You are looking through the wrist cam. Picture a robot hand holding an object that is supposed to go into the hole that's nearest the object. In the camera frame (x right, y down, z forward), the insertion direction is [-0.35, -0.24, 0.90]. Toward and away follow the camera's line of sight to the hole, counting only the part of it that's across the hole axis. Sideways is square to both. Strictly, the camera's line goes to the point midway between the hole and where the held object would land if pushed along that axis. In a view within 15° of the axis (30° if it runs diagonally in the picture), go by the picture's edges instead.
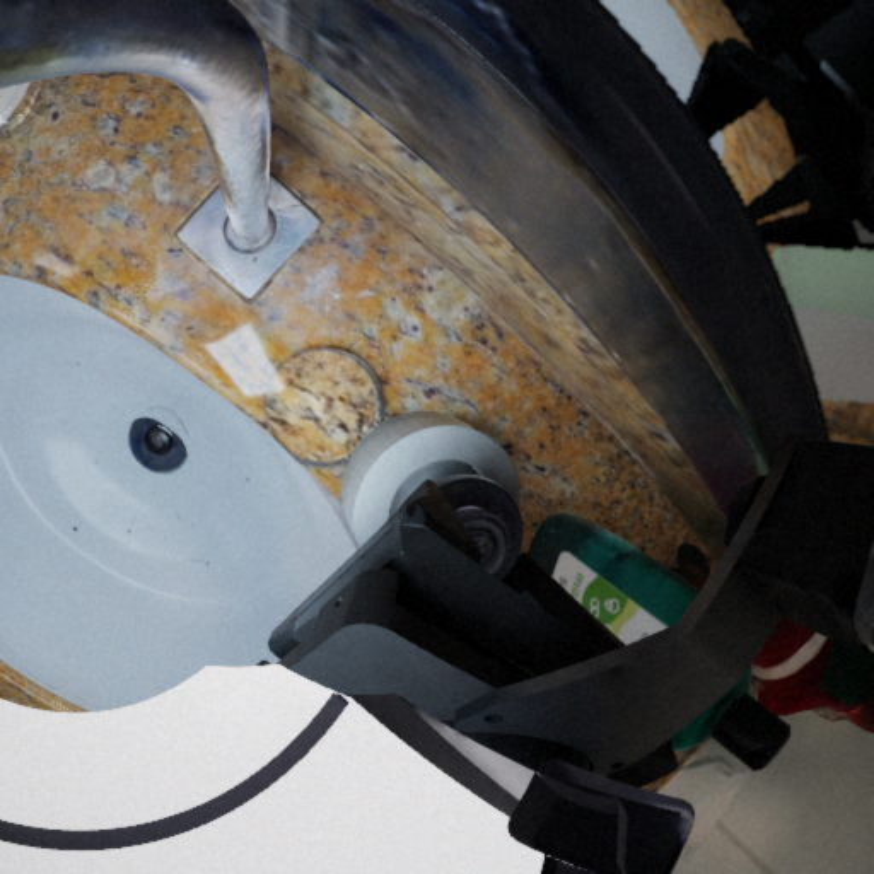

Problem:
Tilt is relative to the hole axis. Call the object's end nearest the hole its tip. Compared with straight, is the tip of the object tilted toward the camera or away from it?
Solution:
The tip is tilted 13° away from the camera.
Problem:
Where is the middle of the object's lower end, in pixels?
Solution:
[462, 535]
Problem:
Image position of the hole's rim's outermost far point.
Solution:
[473, 545]
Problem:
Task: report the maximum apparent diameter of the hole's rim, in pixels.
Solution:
112 px
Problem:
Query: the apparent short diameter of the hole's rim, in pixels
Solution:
95 px
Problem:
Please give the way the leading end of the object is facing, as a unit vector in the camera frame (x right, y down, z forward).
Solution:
[-0.26, -0.03, 0.97]
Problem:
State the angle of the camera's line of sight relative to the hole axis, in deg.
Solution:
32°
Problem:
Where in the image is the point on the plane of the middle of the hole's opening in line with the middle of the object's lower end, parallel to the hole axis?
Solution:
[442, 512]
